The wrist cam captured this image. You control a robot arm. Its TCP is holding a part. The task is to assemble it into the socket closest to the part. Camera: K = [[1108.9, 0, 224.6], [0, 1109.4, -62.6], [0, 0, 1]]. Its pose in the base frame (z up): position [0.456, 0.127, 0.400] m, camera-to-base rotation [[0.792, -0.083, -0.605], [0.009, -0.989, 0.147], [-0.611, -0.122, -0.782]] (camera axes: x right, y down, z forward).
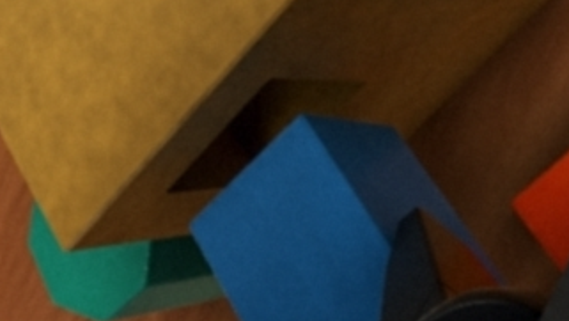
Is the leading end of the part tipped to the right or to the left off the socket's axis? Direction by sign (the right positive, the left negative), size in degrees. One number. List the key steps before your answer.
Leading end at [293, 172]
20 mm back along its center line: [358, 274]
If it were straight, that would be at [362, 273]
The difference has a component of 4.3 px to the left
At about 6.38 px/mm, that's 4.3 / 6.38 = 0.7 mm
Its back end leans asin(0.7 / 20) = 2° that way, so its leading end points to the right
Answer: 2

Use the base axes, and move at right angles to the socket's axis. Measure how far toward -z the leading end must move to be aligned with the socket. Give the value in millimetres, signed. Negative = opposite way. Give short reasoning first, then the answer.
Move to the right ≈ 0.2 mm, along [0.66, 0.58, -0.49]
Move further from the camera ≈ 2.2 mm, along [-0.37, -0.32, -0.87]
z: 0.2 × -0.49 + 2.2 × -0.87 = -2.0 mm
Answer: 2.0

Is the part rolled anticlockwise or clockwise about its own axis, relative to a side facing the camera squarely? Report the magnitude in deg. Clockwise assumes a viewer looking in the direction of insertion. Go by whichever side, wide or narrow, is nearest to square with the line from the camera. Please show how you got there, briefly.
Across its leading end, its midline runs from [239, 224] to [349, 118]
Square to the camera, that would run from [222, 218] to [363, 126]
So it's rolled about 27° anticlockwise
Answer: Anticlockwise, 27°

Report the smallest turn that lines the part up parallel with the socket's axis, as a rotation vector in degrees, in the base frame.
[3, 2, 0]

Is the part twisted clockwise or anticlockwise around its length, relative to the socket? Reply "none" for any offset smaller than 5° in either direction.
none

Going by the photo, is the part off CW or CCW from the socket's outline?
It's off 3° CW.

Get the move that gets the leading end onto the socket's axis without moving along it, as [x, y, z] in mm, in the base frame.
[-0.7, -0.6, -2.0]

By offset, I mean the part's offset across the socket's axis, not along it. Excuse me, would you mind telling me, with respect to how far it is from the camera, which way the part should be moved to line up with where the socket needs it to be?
Farther from the camera

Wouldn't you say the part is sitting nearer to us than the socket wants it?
Yes

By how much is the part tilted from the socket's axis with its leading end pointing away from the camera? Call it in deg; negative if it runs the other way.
3

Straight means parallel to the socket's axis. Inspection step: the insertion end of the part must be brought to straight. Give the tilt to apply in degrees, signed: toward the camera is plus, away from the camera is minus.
3°

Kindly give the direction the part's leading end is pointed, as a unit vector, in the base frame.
[-0.65, 0.75, -0.06]

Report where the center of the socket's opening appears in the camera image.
[269, 135]

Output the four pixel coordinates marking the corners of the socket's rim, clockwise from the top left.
[269, 78], [367, 81], [269, 183], [164, 193]

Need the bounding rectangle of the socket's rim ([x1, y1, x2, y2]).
[164, 78, 367, 193]

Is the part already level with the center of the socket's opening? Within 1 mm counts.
No

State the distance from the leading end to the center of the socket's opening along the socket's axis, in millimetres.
8.6 mm

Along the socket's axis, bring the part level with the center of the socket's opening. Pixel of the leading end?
[265, 132]

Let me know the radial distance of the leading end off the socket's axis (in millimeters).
2.2 mm
